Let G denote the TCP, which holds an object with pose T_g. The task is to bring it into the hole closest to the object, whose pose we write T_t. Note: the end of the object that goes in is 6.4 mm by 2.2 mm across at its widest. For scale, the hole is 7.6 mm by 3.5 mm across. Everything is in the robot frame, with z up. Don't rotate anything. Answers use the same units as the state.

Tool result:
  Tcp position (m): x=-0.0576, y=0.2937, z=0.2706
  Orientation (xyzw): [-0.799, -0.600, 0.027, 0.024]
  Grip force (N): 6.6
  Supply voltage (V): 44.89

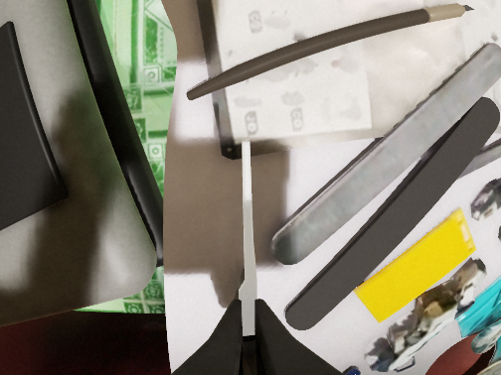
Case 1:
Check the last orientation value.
[-0.799, -0.600, 0.027, 0.024]
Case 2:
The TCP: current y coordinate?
0.2937
